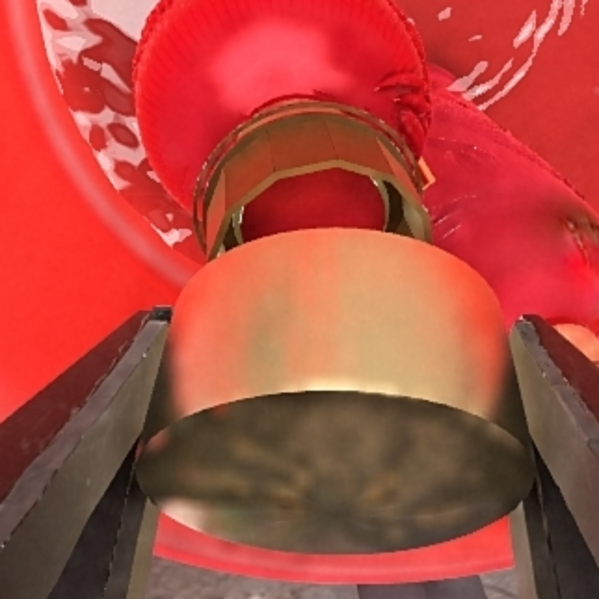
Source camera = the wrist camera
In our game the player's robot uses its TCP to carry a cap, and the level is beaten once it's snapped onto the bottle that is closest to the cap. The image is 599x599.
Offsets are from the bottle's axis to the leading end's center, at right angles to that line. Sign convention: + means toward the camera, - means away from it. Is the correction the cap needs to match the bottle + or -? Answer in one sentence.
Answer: The correction is -.

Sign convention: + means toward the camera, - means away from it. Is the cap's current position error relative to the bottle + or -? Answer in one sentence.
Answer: The error is +.

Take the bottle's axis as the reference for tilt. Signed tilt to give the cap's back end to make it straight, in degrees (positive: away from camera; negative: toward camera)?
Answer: -15°

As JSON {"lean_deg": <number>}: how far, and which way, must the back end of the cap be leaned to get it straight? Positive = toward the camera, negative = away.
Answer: {"lean_deg": 15}

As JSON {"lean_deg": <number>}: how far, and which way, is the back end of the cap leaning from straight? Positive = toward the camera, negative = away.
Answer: {"lean_deg": -15}

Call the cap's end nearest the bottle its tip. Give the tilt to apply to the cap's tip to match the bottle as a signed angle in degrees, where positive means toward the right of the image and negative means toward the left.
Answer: -13°

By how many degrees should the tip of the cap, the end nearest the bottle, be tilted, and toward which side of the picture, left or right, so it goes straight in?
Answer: 13° to the left
